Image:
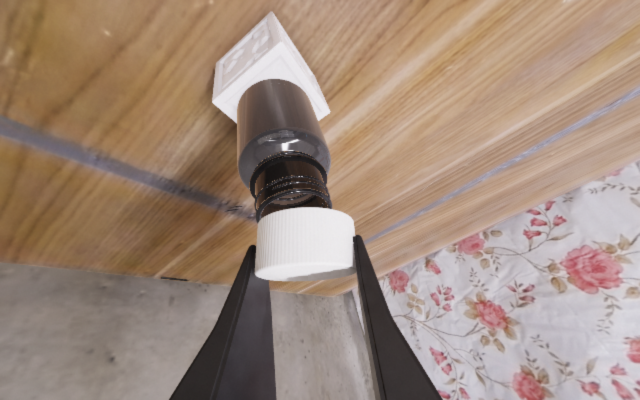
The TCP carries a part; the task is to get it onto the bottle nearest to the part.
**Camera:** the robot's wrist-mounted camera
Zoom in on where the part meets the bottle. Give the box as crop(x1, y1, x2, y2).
crop(200, 110, 380, 290)
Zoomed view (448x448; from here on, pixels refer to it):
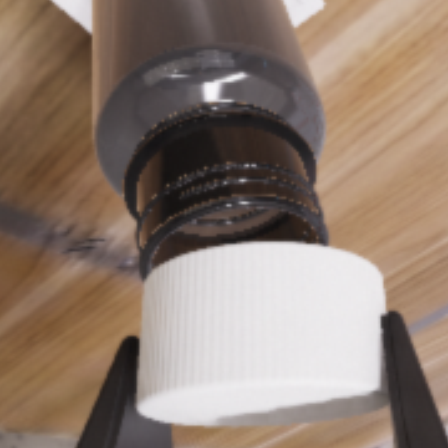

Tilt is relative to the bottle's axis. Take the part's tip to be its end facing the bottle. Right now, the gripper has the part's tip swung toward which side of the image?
Right

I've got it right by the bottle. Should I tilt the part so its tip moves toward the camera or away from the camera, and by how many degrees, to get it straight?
Tip away from the camera, 11°

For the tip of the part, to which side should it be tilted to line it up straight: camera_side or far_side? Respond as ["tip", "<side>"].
["tip", "far_side"]

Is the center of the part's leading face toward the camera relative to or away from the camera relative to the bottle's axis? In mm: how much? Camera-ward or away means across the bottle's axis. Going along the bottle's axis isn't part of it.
toward, 4 mm

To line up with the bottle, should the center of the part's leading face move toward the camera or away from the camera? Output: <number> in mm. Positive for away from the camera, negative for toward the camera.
4

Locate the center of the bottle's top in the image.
[238, 264]

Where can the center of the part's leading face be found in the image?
[264, 289]

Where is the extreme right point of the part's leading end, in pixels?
[381, 284]

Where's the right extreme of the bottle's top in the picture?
[331, 244]

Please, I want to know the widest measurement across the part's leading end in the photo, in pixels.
238 px

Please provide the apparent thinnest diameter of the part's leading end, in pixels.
82 px

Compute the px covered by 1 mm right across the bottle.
5.8

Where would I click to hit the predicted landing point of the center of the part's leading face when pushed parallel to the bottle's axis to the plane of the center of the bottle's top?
[255, 246]

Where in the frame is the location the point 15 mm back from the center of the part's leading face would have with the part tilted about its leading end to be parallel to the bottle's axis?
[284, 377]

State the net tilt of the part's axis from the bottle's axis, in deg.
15 deg
